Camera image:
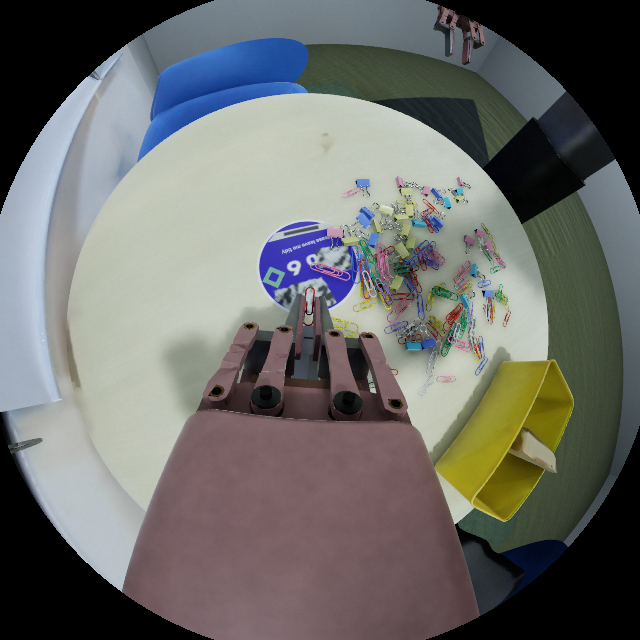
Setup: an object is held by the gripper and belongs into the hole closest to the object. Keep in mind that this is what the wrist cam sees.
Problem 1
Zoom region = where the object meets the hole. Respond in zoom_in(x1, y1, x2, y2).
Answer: zoom_in(270, 260, 370, 360)
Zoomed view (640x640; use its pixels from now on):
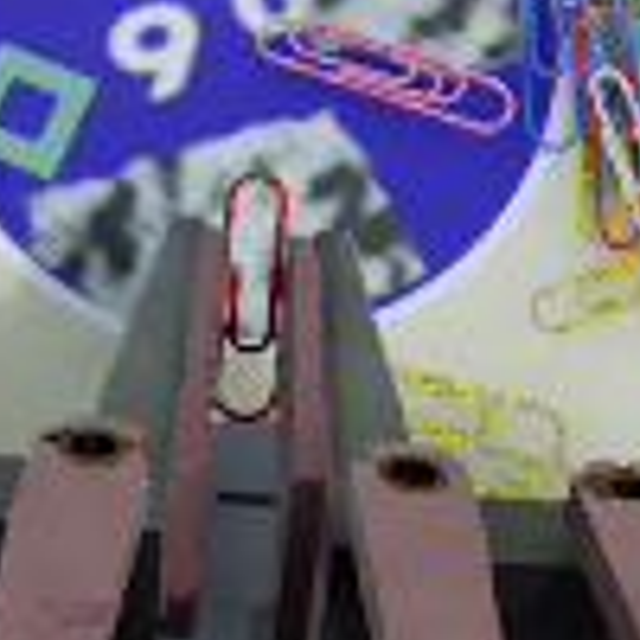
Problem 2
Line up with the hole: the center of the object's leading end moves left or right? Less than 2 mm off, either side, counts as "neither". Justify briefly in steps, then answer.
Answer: Leading end at [242, 421], hole at [256, 499]
Gap along the axis ≈ 10.5 mm
Pushed straight in, it lands at [236, 491]
Its miss has a component of 21.2 px left
Scale that way ≈ 7.66 px/mm
Offset = 21.2 / 7.66 = 2.8 mm
=> Right
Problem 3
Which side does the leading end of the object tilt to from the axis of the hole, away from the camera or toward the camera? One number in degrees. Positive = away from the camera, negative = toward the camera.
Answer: 0
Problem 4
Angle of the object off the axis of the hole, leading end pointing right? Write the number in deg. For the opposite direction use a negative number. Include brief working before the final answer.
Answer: Leading end at [242, 421]
30 mm back along its center line: [263, 200]
If it were straight, that would be at [265, 200]
The difference has a component of 2.0 px left
At about 8.41 px/mm, that's 2.0 / 8.41 = 0.2 mm
Its rear end leans asin(0.2 / 30) = 0° that way
=> 0
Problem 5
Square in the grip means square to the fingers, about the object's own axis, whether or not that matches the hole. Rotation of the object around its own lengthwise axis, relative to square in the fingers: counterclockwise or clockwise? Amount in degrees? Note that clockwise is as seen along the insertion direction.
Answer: Unclear from this view: probably between 29° clockwise and 12° counterclockwise. A closer look or another angle would help.
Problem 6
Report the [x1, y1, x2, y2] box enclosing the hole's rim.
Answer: [215, 491, 297, 508]
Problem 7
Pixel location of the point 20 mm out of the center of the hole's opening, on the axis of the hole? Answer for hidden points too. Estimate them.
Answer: [271, 362]
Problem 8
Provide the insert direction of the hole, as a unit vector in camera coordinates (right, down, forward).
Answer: [-0.11, 0.89, 0.45]
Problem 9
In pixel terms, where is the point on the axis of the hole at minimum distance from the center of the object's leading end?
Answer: [263, 429]
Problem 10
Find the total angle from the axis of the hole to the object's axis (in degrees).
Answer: 0°
